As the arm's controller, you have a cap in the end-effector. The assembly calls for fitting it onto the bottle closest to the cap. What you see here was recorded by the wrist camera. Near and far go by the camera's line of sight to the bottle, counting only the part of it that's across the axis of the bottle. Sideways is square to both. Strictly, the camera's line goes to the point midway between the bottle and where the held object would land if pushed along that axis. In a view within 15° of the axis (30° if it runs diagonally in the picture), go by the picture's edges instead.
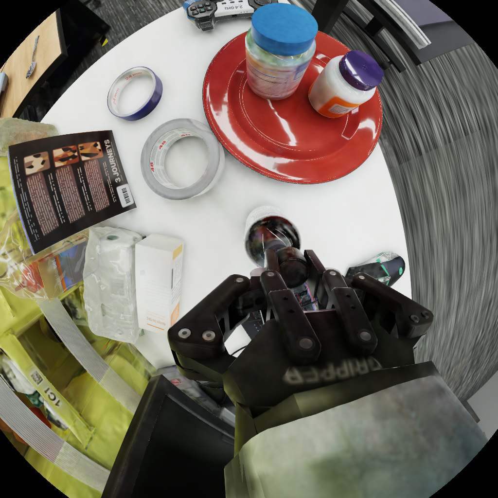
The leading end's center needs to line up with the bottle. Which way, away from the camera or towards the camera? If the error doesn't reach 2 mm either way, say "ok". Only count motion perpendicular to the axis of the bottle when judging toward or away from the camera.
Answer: Towards
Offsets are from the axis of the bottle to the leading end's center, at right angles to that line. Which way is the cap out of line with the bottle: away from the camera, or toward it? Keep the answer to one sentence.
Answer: It is out of line away from the camera.
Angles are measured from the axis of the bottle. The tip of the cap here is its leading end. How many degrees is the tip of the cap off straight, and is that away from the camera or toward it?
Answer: 5.8°, toward the camera
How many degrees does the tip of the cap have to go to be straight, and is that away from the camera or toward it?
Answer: 5.8°, away from the camera
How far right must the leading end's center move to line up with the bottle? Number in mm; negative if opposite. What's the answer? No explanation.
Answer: -5.9
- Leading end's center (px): [287, 261]
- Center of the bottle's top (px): [278, 256]
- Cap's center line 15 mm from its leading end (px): [291, 270]
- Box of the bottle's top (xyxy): [265, 244, 291, 268]
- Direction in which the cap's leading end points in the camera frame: [-0.01, -0.41, 0.91]
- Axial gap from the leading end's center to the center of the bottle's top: 8.3 mm
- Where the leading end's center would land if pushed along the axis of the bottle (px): [286, 257]
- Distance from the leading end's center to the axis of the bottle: 6.9 mm
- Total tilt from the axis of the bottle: 6.1 deg
